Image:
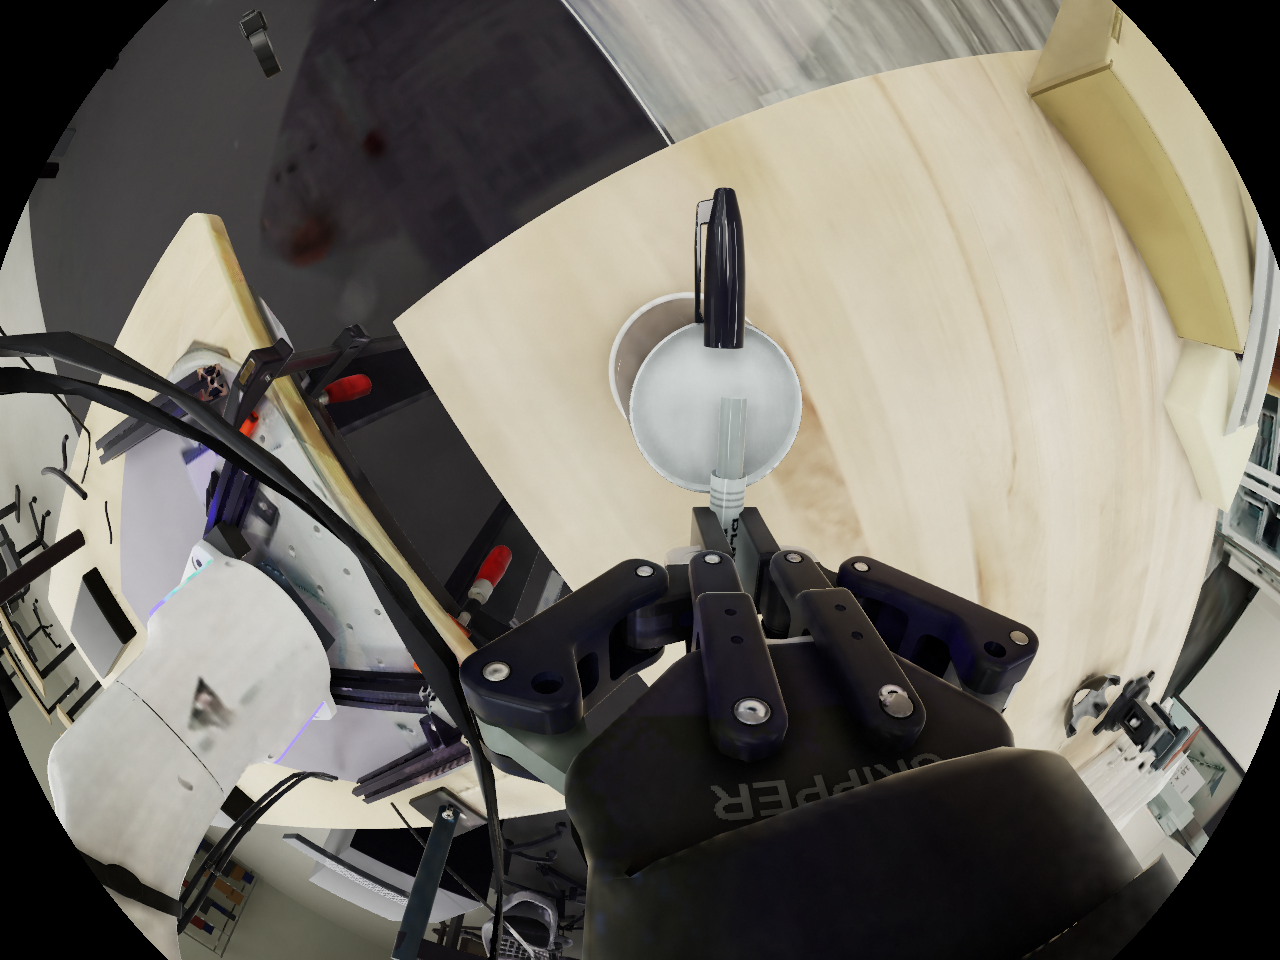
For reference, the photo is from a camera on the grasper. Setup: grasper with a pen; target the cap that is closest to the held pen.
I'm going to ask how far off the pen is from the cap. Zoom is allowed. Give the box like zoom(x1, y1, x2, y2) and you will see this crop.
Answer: zoom(650, 300, 810, 460)
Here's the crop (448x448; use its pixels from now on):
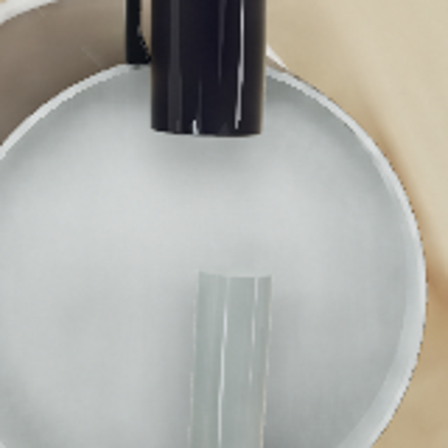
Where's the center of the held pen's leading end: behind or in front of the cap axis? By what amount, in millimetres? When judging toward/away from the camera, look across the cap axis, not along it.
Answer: Unclear from this view: somewhere between 2.0 mm in front and 15.0 mm behind. I'd look again from closer, or from another side.
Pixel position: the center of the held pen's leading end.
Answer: [235, 270]
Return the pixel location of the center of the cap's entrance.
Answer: [206, 132]
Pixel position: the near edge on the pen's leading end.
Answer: [235, 276]
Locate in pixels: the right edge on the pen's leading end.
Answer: [273, 273]
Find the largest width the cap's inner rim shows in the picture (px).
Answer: 92
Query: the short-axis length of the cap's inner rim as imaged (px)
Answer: 7
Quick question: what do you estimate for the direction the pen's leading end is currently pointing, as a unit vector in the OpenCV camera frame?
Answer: [0.01, -0.94, -0.33]
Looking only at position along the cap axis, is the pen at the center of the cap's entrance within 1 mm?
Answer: no
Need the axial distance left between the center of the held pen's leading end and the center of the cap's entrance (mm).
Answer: 16.3
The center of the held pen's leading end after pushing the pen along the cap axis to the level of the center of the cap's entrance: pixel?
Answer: [240, 132]
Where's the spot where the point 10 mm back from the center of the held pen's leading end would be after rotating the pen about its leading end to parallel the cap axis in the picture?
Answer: [230, 353]
